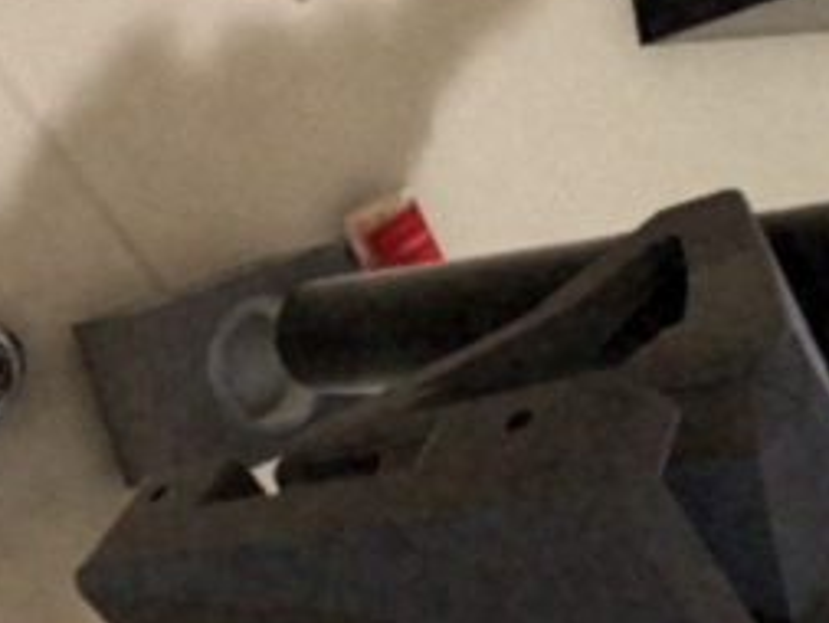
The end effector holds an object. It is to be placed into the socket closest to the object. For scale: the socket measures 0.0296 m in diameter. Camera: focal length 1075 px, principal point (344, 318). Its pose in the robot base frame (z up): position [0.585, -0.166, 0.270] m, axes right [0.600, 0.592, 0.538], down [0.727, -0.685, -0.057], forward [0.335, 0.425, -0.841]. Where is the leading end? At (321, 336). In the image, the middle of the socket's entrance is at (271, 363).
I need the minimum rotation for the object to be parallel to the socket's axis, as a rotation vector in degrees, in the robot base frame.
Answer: [2, -2, 0]

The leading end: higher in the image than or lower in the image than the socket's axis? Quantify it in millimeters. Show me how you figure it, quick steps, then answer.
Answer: Leading end at (321, 336), socket at (271, 363)
Gap along the axis ≈ 3.8 mm
Pushed straight in, it lands at (313, 336)
Its miss has a component of 24.1 px toward the top of the picture
Scale that way ≈ 4.06 px/mm
Offset = 24.1 / 4.06 = 5.9 mm
So: Higher, 5.9 mm

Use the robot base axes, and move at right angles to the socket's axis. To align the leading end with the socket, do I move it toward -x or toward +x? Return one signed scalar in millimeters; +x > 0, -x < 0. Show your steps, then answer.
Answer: Move toward the bottom of the picture ≈ 5.9 mm, along [0.75, -0.66, 0.00]
Move away from the viewer ≈ -12.5 mm, along [0.66, 0.75, 0.00]
x: 5.9 × 0.75 + -12.5 × 0.66 = -3.8 mm
So: -3.8

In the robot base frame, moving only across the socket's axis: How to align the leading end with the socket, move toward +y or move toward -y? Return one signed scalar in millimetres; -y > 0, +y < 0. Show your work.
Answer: Move toward the bottom of the picture ≈ 5.9 mm, along [0.75, -0.66, 0.00]
Move away from the viewer ≈ -12.5 mm, along [0.66, 0.75, 0.00]
y: 5.9 × -0.66 + -12.5 × 0.75 = -13.3 mm
So: 13.3

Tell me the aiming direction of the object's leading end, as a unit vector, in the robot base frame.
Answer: [-0.03, -0.03, -1.00]

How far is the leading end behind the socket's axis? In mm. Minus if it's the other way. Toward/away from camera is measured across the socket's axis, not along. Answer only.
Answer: 12.5

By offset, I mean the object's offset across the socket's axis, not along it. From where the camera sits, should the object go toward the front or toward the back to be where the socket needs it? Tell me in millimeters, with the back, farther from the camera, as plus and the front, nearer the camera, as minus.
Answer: -12.5 mm

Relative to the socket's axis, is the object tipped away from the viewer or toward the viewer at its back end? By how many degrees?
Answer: Away, 3°

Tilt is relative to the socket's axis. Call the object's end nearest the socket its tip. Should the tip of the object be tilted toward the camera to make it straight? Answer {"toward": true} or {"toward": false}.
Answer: {"toward": false}

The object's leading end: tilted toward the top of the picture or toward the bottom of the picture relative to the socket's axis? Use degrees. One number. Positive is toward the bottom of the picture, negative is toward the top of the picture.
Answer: 0
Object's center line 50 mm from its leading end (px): (455, 325)
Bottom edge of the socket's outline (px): (275, 424)
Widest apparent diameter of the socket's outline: 122 px
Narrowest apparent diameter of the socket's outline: 107 px
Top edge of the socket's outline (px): (267, 302)
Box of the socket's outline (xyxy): [216, 303, 323, 424]
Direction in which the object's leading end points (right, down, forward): [-0.58, 0.06, 0.81]
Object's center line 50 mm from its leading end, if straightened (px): (446, 326)
